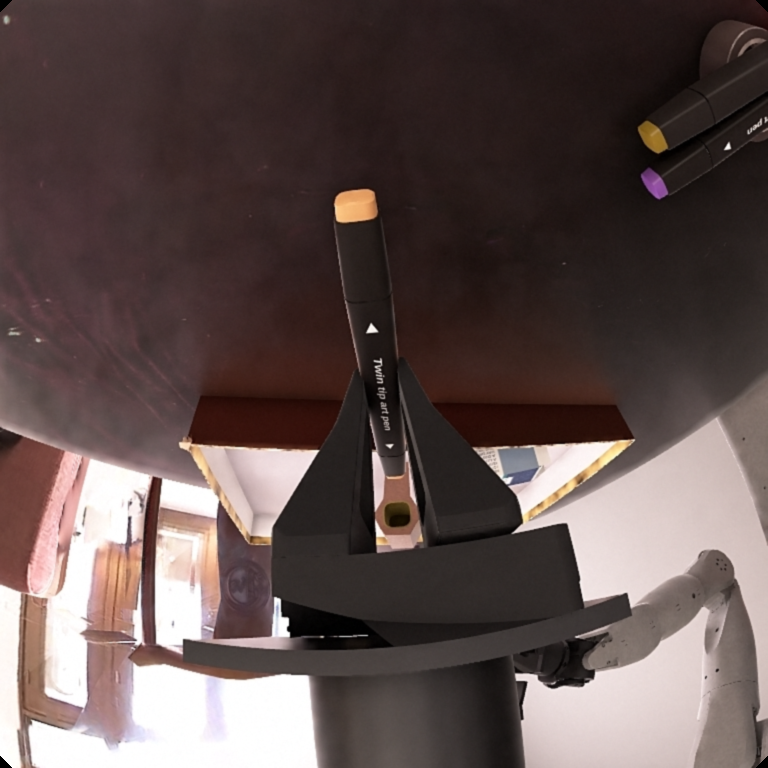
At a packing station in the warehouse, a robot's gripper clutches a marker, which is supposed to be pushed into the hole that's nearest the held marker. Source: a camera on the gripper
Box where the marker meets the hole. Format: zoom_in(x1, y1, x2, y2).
zoom_in(310, 380, 480, 550)
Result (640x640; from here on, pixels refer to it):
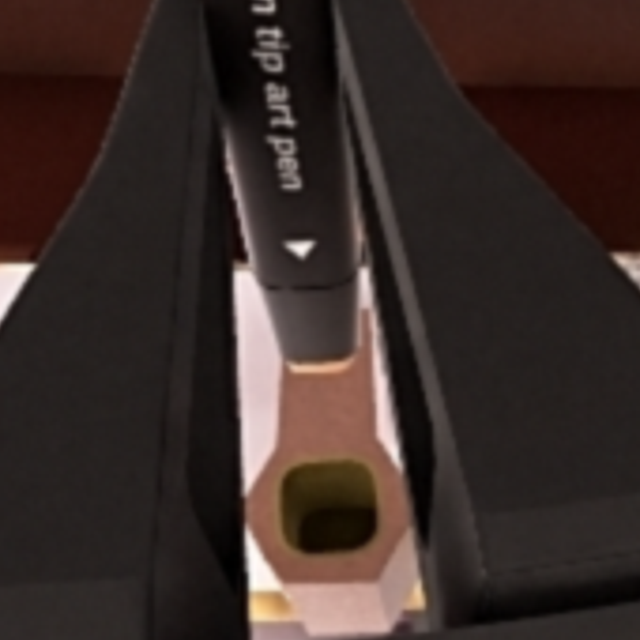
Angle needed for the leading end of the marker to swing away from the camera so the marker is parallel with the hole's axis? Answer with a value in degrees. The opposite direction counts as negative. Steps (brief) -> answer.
Leading end at [319, 342]
50 mm back along its center line: [292, 154]
If it were straight, that would be at [278, 175]
The difference has a component of 16.6 px farther from the camera
At about 7.26 px/mm, that's 16.6 / 7.26 = 2.3 mm
Its back end leans asin(2.3 / 50) = 3° that way, so its leading end points closer to the camera
Final answer: 3
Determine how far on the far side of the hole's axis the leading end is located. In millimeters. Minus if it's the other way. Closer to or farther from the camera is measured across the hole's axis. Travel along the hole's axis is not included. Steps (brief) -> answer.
Leading end at [319, 342], hole at [328, 506]
Gap along the axis ≈ 89.8 mm
Pushed straight in, it lands at [362, 510]
Its miss has a component of 13.7 px closer to the camera
Scale that way ≈ 4.54 px/mm
Offset = 13.7 / 4.54 = 3.0 mm
Final answer: -3.0
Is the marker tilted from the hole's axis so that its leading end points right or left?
left
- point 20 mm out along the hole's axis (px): [319, 477]
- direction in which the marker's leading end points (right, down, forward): [0.09, 0.64, 0.76]
